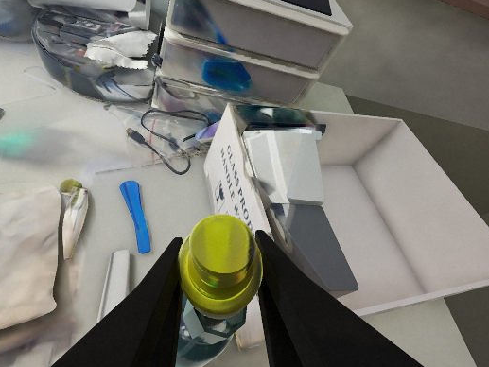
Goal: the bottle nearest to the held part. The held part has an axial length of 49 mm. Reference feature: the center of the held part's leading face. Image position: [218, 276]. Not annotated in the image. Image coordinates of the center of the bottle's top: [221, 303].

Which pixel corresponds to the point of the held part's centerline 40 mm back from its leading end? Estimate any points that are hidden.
[221, 251]
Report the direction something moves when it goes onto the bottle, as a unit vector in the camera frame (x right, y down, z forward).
[-0.30, 0.63, 0.72]
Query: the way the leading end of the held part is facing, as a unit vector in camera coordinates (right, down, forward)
[-0.03, 0.56, 0.83]
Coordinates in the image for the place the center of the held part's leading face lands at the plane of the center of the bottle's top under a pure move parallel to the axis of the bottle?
[211, 283]
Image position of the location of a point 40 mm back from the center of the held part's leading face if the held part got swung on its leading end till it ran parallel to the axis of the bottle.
[257, 237]
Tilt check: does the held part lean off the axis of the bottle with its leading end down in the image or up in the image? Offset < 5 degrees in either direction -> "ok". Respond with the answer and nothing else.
up
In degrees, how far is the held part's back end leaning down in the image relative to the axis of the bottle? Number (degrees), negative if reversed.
7
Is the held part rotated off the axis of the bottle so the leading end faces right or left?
right
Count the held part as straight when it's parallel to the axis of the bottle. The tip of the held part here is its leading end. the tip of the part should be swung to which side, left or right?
left
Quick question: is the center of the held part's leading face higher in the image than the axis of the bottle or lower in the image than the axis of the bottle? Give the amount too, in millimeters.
higher, 7.3 mm
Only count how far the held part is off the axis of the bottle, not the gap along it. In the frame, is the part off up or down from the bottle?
up
